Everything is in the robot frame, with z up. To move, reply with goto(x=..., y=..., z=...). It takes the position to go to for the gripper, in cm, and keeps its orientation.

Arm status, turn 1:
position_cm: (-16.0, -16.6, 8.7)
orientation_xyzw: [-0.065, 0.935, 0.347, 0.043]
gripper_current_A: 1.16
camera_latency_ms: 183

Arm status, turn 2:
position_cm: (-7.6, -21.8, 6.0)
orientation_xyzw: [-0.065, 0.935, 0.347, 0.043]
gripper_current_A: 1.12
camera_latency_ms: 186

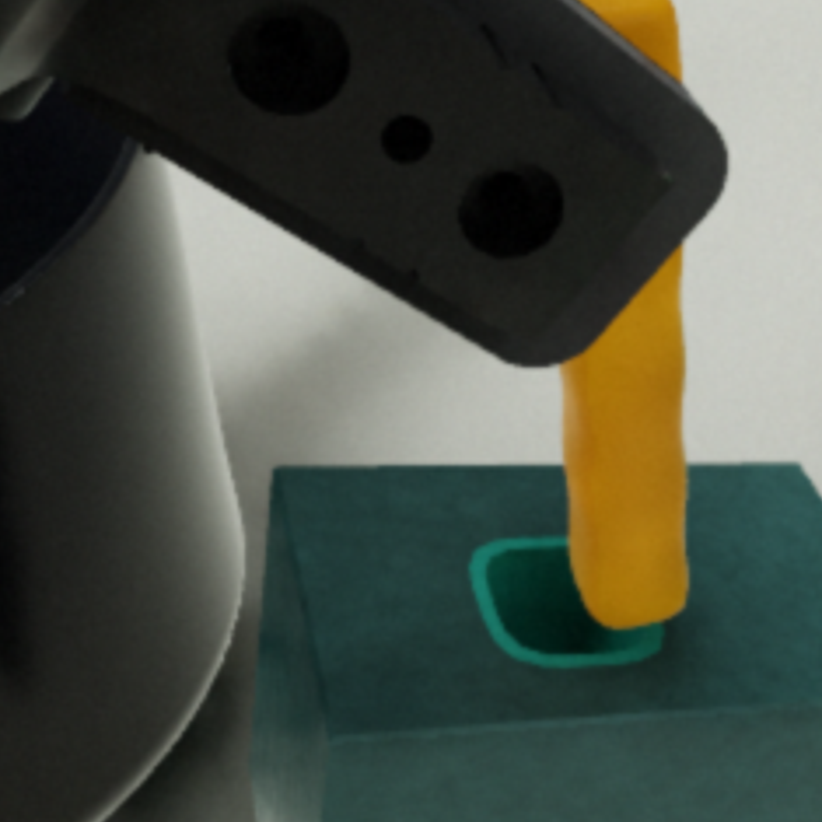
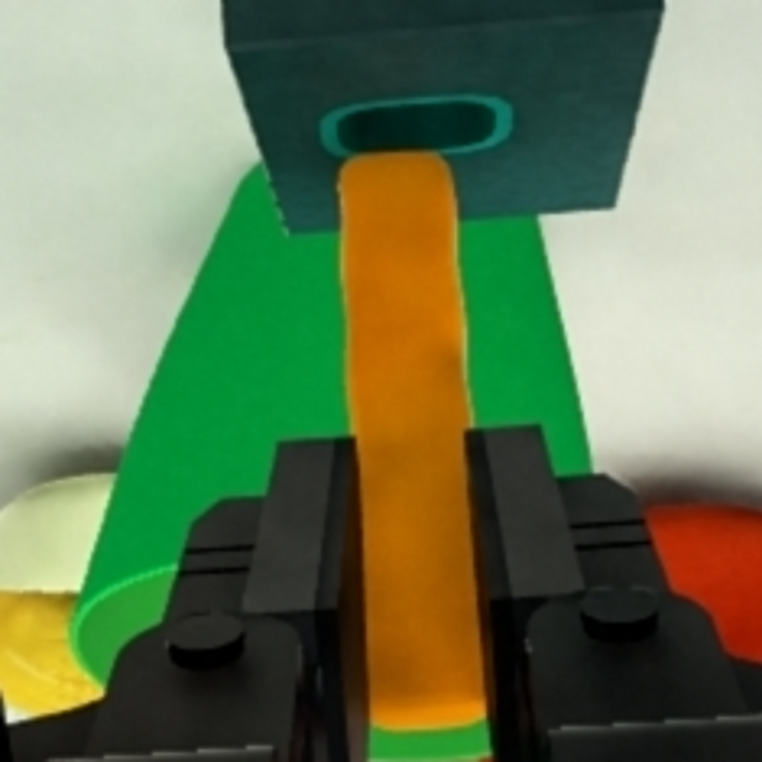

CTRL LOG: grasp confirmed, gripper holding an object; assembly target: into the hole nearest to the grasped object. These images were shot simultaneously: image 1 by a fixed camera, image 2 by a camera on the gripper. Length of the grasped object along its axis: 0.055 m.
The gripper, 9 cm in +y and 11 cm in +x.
goto(x=3.4, y=-12.8, z=6.0)
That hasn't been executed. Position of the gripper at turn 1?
(-16.0, -16.6, 8.7)
